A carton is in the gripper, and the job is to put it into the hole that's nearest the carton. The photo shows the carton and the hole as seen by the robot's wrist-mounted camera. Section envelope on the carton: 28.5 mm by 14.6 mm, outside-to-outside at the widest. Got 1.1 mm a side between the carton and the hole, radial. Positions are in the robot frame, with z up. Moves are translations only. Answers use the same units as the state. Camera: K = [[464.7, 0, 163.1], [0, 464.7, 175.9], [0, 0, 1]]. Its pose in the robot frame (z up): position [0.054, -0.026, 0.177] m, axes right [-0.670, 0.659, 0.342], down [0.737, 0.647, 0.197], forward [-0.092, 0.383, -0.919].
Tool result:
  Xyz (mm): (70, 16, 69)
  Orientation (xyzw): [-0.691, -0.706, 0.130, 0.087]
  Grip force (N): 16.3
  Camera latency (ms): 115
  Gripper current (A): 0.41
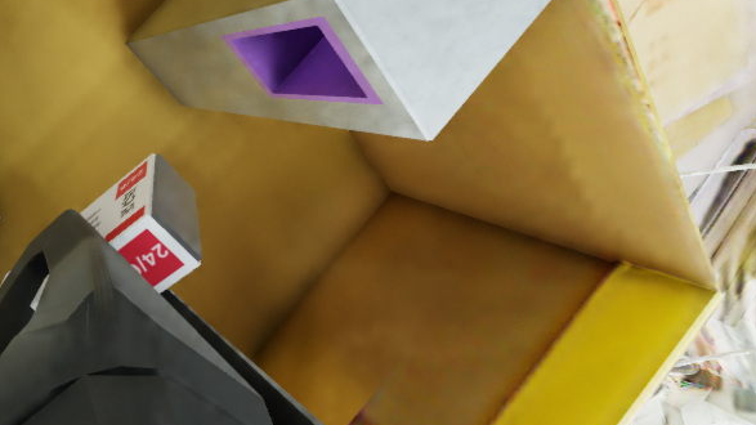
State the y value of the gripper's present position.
16 mm
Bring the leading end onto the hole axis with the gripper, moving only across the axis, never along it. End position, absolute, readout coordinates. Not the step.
(70, 12, 74)
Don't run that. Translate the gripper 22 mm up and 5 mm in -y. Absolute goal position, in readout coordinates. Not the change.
(70, 11, 91)
